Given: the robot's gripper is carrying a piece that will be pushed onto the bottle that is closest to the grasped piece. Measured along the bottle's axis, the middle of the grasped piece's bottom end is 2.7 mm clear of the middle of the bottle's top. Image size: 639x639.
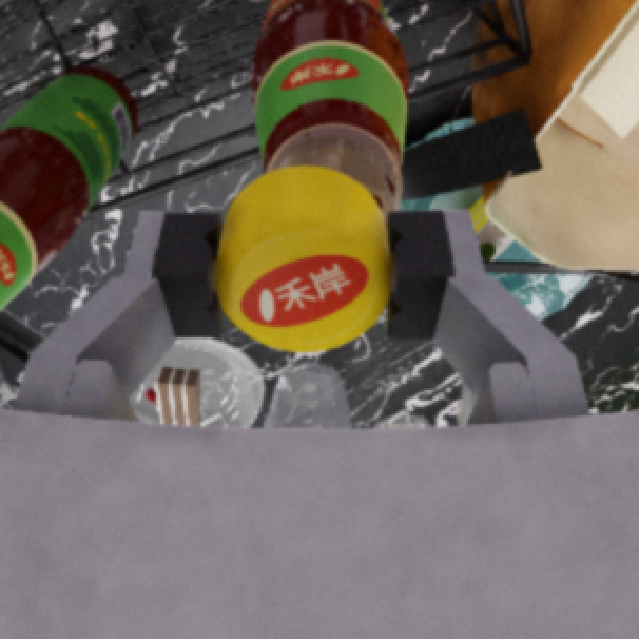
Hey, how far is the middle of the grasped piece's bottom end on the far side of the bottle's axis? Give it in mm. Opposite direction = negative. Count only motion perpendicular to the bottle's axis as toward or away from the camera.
-0.5

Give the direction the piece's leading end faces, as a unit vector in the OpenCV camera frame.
[0.08, -0.47, 0.88]

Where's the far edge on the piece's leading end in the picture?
(304, 301)

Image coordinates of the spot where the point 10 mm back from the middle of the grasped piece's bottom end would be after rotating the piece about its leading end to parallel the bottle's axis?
(303, 267)

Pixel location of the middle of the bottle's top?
(334, 232)

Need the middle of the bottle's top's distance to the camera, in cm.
12.5 cm

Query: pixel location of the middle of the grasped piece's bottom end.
(304, 237)

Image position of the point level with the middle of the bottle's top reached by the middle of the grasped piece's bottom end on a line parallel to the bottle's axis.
(305, 230)

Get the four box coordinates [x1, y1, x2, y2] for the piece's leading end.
[224, 164, 385, 301]

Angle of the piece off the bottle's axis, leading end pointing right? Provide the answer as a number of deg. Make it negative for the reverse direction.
0
